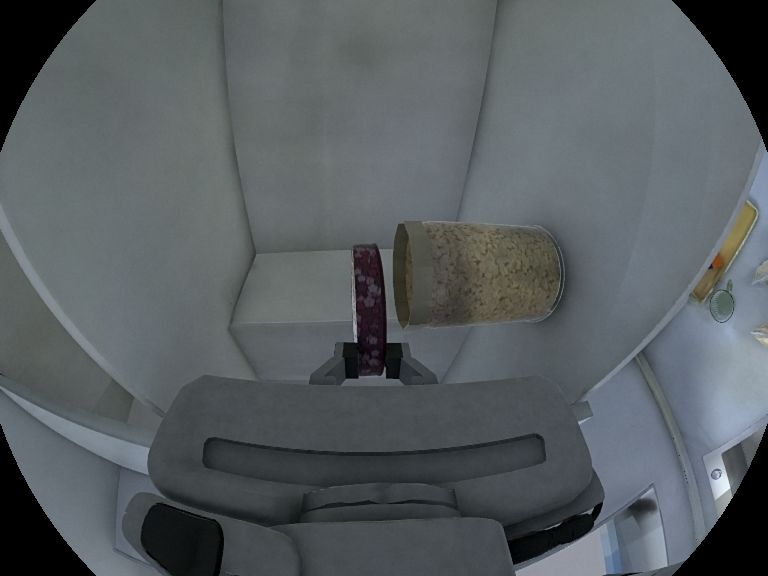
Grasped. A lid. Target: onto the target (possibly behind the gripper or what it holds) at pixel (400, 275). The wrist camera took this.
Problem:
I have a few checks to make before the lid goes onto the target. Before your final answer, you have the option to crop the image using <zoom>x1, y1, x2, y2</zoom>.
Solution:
<zoom>220, 80, 540, 400</zoom>
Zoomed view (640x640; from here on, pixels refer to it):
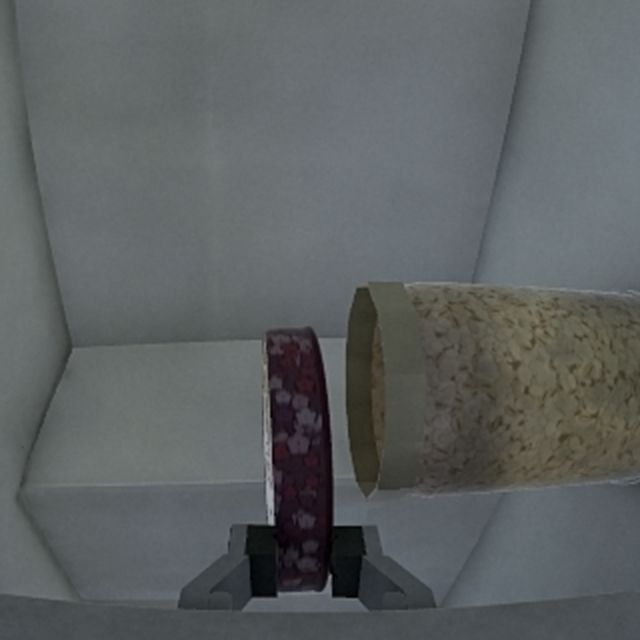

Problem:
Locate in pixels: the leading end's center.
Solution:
(314, 459)

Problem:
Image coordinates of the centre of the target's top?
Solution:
(361, 391)

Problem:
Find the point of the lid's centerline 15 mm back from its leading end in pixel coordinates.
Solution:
(275, 460)

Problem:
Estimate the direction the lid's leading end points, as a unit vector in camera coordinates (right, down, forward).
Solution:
[0.99, -0.03, 0.14]

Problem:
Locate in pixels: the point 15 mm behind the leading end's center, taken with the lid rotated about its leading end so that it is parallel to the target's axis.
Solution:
(275, 460)

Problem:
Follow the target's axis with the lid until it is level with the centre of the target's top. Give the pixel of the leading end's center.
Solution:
(371, 456)

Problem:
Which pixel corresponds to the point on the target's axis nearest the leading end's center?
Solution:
(307, 392)

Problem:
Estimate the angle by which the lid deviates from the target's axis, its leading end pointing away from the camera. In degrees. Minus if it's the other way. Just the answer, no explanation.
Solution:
0.7

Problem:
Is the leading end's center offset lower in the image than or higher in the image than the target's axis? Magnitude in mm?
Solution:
lower, 27.2 mm

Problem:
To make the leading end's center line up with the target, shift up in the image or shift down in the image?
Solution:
up

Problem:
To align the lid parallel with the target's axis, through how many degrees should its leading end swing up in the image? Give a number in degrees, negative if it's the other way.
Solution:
-0.4

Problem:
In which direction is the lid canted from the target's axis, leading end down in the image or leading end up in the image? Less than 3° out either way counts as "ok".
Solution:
ok

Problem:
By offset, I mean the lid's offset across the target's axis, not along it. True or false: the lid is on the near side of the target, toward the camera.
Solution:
True
